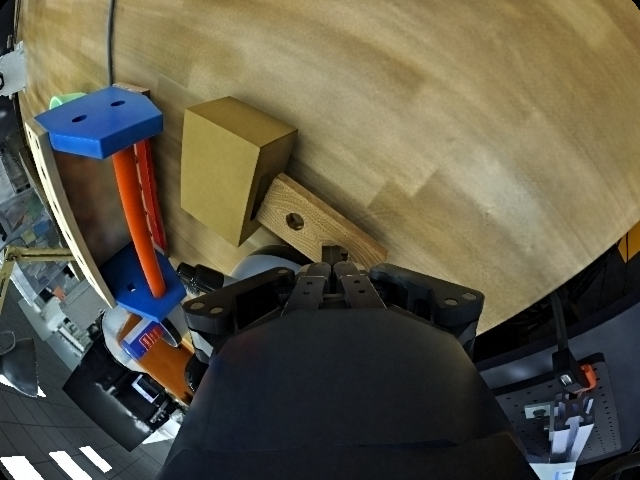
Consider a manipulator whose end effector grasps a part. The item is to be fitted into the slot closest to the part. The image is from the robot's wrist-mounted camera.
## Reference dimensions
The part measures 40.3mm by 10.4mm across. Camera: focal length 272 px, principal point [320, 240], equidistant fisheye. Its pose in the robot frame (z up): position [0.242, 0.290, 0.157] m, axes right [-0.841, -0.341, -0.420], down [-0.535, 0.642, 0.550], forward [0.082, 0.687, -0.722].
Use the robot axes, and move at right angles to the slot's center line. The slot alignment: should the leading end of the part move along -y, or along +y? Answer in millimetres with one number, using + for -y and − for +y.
-0.8
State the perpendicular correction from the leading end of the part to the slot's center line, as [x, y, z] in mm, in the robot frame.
[0.0, 0.8, 5.2]
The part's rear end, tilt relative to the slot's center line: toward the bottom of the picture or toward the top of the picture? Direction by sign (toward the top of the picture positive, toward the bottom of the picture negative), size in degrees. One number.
-4
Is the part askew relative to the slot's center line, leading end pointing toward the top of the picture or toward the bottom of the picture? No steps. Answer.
up
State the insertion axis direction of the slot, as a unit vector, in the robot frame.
[1.00, 0.00, 0.00]
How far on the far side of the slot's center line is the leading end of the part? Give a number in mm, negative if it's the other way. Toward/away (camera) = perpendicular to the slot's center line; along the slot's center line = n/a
3.3
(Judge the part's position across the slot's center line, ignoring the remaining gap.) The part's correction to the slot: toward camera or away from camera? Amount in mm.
Toward camera, 3.3 mm.
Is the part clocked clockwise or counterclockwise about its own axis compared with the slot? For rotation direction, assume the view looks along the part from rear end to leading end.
clockwise
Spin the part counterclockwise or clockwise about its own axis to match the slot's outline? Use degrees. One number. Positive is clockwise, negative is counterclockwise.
-3
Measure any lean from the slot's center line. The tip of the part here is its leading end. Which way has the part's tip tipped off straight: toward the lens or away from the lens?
Toward the lens, by 7°.
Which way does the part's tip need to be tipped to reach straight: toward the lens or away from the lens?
Away from the lens, by 7°.
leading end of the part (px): [267, 195]
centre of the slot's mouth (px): [259, 197]
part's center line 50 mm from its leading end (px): [325, 238]
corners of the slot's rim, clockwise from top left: [260, 177], [270, 170], [258, 215], [249, 222]
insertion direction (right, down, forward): [-0.84, -0.53, 0.08]
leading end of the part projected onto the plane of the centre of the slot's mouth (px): [263, 193]
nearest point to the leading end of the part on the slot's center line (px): [262, 199]
